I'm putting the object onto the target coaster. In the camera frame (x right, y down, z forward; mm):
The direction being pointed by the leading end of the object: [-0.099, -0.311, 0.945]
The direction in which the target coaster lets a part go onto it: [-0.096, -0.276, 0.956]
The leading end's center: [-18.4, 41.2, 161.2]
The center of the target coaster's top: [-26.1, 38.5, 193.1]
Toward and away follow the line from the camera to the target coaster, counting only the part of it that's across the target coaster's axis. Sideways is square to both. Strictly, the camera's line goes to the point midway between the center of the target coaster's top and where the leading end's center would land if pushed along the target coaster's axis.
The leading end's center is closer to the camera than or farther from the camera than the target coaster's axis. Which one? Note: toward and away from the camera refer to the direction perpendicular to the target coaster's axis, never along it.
closer

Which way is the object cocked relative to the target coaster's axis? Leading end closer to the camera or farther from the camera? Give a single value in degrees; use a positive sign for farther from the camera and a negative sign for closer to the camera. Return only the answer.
-2

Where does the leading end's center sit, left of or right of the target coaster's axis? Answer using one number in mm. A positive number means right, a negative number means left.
4.1
